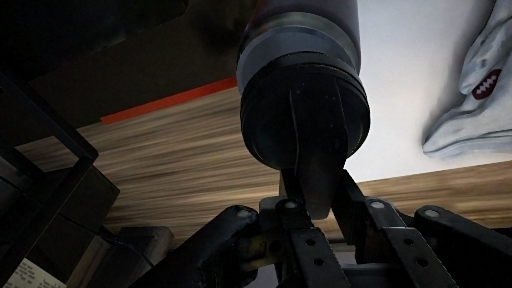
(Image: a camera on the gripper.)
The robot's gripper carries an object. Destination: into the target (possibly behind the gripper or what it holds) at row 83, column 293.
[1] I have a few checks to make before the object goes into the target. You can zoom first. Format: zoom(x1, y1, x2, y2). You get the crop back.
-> zoom(180, 0, 450, 270)
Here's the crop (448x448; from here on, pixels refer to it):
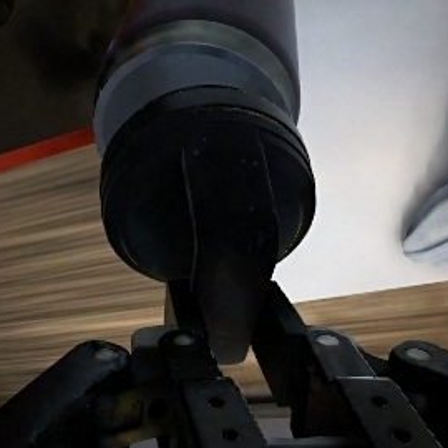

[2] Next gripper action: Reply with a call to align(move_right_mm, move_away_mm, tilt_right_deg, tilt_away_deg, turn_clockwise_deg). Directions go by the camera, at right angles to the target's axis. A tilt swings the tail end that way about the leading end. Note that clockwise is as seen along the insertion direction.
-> align(-5.9, -5.8, -11, -1, 0)

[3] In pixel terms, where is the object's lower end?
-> [199, 163]

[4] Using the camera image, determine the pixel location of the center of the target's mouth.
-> [188, 137]

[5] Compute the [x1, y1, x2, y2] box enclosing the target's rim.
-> [101, 53, 280, 205]

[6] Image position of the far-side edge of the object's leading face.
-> [187, 225]

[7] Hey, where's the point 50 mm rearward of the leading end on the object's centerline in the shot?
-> [214, 259]

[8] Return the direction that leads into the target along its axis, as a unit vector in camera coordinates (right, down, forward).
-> [0.19, -0.69, 0.70]

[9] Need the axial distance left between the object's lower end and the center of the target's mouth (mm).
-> 7.6 mm

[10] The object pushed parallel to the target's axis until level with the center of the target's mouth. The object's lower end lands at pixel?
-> [201, 152]

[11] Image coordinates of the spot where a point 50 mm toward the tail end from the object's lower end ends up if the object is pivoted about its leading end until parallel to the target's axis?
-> [184, 254]
